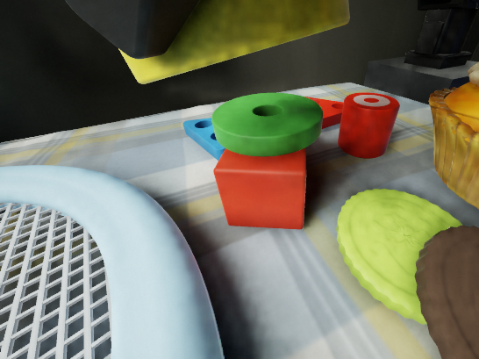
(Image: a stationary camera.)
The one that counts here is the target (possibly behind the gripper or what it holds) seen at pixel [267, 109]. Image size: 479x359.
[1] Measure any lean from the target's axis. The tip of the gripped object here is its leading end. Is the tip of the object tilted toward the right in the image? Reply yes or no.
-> yes
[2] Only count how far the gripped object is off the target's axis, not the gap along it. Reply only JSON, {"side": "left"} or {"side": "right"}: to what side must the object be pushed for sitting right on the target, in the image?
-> {"side": "right"}
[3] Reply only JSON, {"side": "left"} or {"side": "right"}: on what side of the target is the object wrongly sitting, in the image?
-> {"side": "left"}
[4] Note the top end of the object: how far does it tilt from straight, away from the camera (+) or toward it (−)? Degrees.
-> 7°
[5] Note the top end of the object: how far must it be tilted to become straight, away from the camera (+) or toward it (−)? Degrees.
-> -7°
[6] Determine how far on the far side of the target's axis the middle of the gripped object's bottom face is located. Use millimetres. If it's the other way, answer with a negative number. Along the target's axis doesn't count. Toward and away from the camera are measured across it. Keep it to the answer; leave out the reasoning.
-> -26
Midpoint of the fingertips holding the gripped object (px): [226, 29]
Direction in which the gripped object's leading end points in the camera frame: [0.25, 0.85, 0.45]
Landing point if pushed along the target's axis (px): [256, 145]
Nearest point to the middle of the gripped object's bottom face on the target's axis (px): [262, 41]
